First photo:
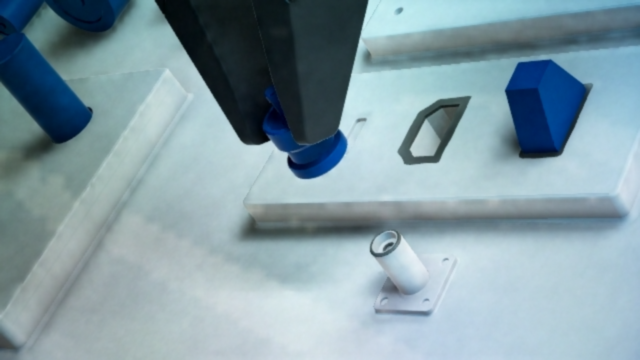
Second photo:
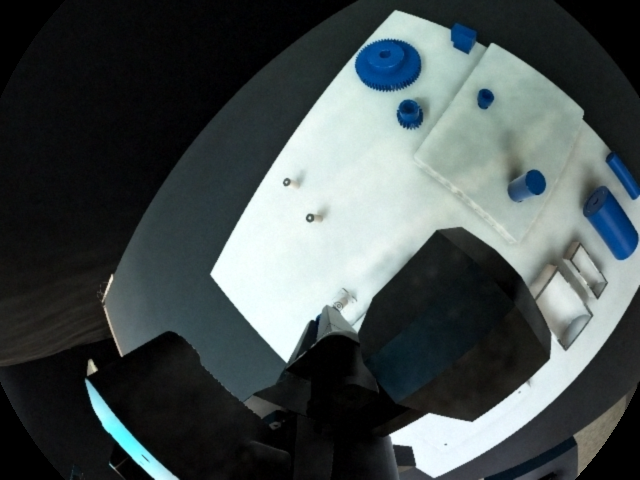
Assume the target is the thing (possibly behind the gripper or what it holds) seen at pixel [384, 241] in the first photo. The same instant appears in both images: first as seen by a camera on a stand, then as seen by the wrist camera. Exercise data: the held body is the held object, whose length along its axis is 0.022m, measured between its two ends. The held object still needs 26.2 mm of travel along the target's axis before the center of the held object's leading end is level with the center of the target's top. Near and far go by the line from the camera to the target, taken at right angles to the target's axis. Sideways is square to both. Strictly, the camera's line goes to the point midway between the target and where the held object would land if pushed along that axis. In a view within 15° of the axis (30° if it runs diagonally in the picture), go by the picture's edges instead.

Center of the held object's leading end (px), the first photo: [320, 157]
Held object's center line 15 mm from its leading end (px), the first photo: [287, 111]
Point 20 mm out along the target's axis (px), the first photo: [342, 185]
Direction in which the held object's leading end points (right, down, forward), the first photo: [0.50, 0.67, 0.55]
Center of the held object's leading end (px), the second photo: [332, 316]
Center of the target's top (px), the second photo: [337, 306]
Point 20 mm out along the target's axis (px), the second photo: [328, 314]
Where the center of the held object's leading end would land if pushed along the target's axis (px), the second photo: [343, 305]
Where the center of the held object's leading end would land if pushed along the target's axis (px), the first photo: [375, 231]
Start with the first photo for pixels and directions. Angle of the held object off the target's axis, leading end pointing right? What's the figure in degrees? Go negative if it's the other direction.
0
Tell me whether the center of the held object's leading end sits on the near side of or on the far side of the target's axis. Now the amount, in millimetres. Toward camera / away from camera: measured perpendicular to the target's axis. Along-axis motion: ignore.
5.4 mm to the far side
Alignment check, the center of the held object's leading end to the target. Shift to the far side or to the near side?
Near side
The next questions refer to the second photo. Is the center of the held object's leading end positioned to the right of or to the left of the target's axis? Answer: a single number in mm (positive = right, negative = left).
5.2
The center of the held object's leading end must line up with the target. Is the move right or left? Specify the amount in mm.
5.2 mm left
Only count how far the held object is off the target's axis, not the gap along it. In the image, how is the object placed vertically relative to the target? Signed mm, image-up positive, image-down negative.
+1.2 mm
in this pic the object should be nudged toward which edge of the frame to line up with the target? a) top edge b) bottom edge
b
